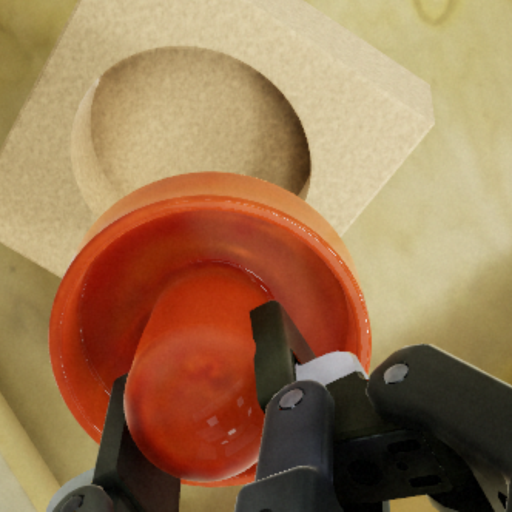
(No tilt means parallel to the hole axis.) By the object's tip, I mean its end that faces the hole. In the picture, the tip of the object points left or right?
left
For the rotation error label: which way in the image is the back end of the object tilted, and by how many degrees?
Right, 4°
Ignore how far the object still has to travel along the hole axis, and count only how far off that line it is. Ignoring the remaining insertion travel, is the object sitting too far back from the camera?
Yes.
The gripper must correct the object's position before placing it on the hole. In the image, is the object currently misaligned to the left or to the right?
To the right
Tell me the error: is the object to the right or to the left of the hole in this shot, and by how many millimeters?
To the right, 20.8 millimeters
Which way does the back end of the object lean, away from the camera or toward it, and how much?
Toward the camera, 12 degrees.
